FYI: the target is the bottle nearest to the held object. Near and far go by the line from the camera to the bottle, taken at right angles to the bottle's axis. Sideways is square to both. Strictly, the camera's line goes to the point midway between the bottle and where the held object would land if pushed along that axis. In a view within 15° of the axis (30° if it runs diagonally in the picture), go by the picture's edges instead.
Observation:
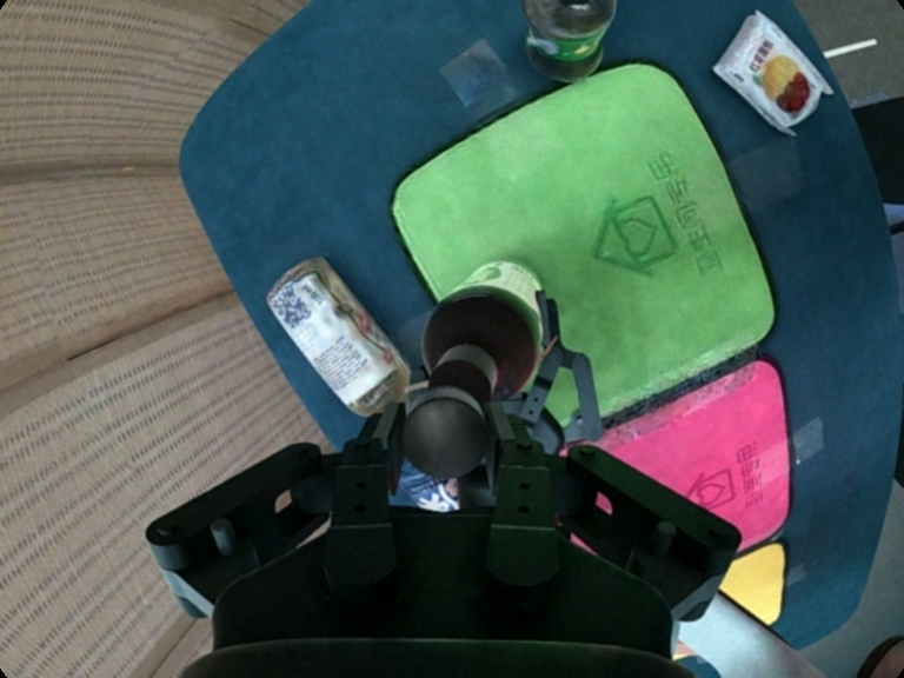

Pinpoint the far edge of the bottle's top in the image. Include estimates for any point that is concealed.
(446, 415)
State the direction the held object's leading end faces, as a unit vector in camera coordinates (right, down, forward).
[-0.02, -0.06, 1.00]
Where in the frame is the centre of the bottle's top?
(459, 390)
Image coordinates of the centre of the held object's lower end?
(444, 423)
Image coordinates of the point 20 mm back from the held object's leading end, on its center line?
(444, 438)
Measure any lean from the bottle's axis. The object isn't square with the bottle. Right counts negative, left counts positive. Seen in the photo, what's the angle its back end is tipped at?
-7°
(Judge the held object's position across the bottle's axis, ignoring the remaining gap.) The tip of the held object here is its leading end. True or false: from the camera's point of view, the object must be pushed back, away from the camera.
False
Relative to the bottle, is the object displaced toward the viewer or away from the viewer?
Away from the viewer
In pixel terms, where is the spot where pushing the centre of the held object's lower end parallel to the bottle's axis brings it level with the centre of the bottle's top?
(450, 411)
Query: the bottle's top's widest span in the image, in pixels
65 px
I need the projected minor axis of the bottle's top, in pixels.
56 px
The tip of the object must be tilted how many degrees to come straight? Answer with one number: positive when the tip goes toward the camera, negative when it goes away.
+20°
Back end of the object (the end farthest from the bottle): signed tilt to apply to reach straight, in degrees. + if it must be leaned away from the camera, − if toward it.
20°
